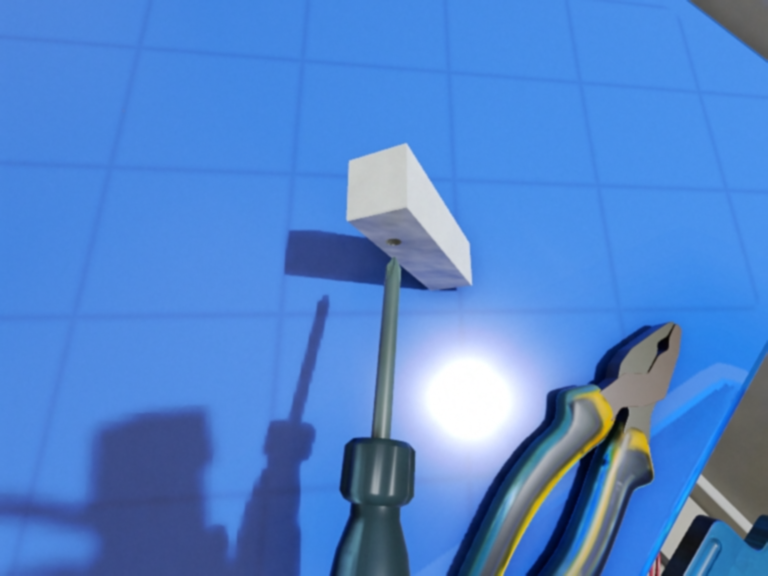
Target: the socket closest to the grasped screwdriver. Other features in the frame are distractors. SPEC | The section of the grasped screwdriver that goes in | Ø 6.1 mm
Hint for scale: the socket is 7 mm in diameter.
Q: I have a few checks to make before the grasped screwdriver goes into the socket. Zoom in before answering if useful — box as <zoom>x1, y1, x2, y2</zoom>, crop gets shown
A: <zoom>320, 200, 430, 310</zoom>
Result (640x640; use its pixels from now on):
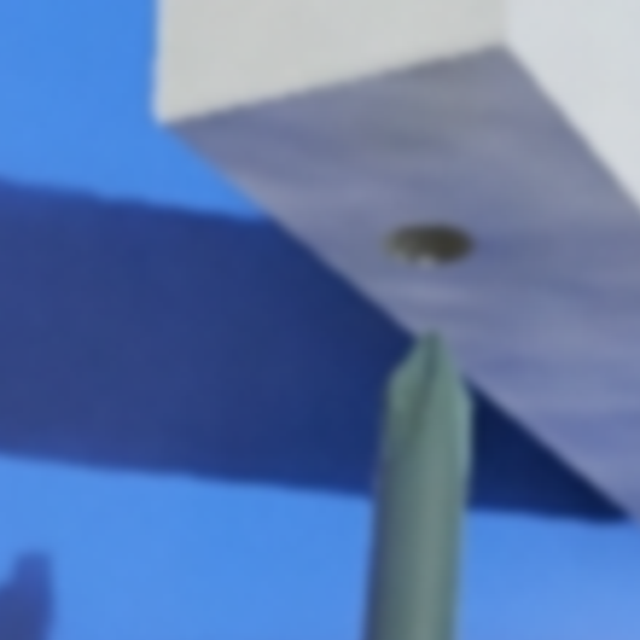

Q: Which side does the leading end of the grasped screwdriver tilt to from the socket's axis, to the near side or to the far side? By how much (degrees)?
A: 11° to the far side

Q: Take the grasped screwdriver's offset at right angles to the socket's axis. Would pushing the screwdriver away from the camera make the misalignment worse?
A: No

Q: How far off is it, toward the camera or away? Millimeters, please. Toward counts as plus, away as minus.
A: +6.3 mm

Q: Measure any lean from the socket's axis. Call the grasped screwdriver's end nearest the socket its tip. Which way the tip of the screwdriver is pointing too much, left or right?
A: It points too much to the right.

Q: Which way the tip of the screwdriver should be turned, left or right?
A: It should be turned to the left.

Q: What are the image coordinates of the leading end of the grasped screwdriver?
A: [432, 336]

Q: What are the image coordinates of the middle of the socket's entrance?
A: [427, 245]

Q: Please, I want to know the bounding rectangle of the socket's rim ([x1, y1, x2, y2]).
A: [379, 224, 474, 264]

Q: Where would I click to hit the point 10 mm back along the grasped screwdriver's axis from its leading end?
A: [423, 461]

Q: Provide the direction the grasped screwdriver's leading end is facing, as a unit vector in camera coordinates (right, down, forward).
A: [0.07, -0.87, 0.48]

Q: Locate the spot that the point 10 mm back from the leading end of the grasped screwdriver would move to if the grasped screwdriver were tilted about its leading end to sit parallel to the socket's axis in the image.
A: [432, 473]

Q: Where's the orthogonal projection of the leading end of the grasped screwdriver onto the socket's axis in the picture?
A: [427, 369]

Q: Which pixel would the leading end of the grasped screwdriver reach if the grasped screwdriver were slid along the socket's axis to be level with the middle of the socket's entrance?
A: [432, 207]
